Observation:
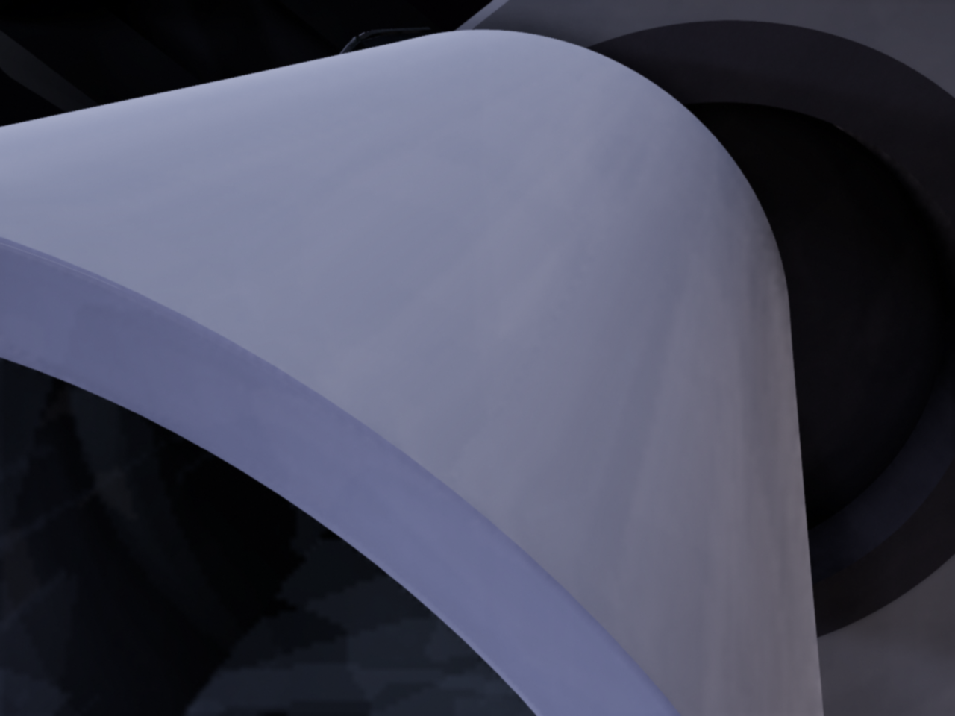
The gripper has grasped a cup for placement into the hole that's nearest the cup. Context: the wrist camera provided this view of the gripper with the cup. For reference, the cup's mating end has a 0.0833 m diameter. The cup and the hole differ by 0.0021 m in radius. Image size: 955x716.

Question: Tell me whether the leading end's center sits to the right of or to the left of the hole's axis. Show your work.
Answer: Leading end at (488, 332), hole at (695, 385)
Gap along the axis ≈ 10.7 mm
Pushed straight in, it lands at (492, 308)
Its miss has a component of 189.9 px left
Scale that way ≈ 6.37 px/mm
Offset = 189.9 / 6.37 = 29.8 mm
Final answer: Left
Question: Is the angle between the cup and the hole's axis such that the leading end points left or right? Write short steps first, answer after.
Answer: Leading end at (488, 332)
50 mm back along its center line: (350, 519)
If it were straight, that would be at (459, 515)
The difference has a component of 111.2 px left
At about 10.18 px/mm, that's 111.2 / 10.18 = 10.9 mm
Its back end leans asin(10.9 / 50) = 13° that way, so its leading end points right
Final answer: Right
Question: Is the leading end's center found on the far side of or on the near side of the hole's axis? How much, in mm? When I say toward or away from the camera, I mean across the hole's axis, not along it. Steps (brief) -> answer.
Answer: Leading end at (488, 332), hole at (695, 385)
Gap along the axis ≈ 10.7 mm
Pushed straight in, it lands at (492, 308)
Its miss has a component of 105.9 px to the near side
Scale that way ≈ 5.88 px/mm
Offset = 105.9 / 5.88 = 18.0 mm
Final answer: Near side, 18.0 mm
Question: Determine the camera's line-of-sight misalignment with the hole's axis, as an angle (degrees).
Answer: 25 deg
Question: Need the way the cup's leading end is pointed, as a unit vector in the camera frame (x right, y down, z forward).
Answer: [0.28, -0.39, 0.88]
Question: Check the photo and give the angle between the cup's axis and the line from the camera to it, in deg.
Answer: 27 deg
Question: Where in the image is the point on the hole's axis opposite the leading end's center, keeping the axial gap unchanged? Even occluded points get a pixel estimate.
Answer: (706, 414)
